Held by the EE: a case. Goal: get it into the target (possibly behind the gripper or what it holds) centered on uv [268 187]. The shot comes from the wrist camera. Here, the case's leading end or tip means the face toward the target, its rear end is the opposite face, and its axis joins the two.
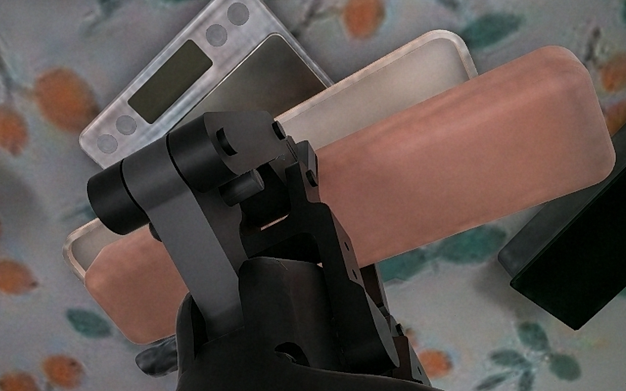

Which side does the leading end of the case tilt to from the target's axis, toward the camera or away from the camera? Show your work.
Leading end at [316, 210]
10 mm back along its center line: [313, 223]
If it were straight, that would be at [318, 221]
The difference has a component of 2.2 px away from the camera
At about 2.47 px/mm, that's 2.2 / 2.47 = 0.9 mm
Its rear end leans asin(0.9 / 10) = 5° that way, so its leading end points toward the camera
=> Toward
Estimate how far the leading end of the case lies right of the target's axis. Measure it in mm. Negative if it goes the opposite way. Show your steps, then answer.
Leading end at [316, 210], target at [268, 187]
Gap along the axis ≈ 39.7 mm
Pushed straight in, it lands at [309, 175]
Its miss has a component of 42.4 px right
Scale that way ≈ 2.21 px/mm
Offset = 42.4 / 2.21 = 19.2 mm
=> +19.2
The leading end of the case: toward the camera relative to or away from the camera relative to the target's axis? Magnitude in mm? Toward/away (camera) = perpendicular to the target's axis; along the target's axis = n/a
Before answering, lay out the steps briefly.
Leading end at [316, 210], target at [268, 187]
Gap along the axis ≈ 39.7 mm
Pushed straight in, it lands at [309, 175]
Its miss has a component of 8.6 px toward the camera
Scale that way ≈ 2.07 px/mm
Offset = 8.6 / 2.07 = 4.2 mm
=> Toward, 4.2 mm
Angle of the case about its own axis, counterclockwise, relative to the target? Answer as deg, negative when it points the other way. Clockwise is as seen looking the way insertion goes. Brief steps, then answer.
Across its leading end, its midline runs from [121, 290] to [590, 97]
Matched to the target, that would run from [122, 291] to [589, 96]
So it's rolled about 0°
=> 0
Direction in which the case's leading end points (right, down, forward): [0.15, -0.48, 0.86]
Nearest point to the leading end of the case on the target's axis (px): [267, 224]
